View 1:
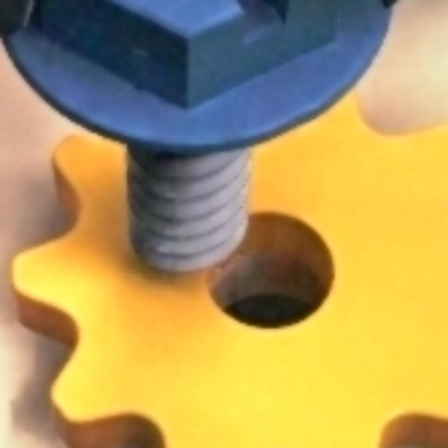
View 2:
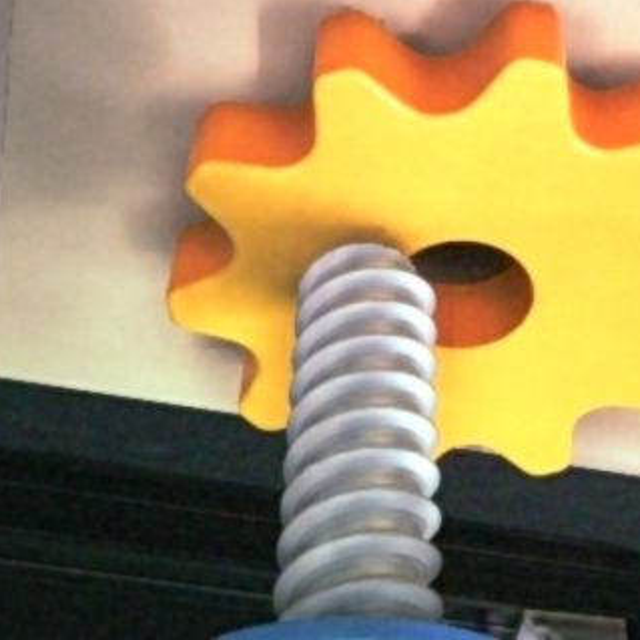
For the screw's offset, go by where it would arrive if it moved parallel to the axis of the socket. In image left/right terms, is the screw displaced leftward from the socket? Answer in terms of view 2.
Yes

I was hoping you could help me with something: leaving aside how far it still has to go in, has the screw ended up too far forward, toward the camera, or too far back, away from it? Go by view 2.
forward

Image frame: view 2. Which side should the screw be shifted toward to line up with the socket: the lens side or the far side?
the far side

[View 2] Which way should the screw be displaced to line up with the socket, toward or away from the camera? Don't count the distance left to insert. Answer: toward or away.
away
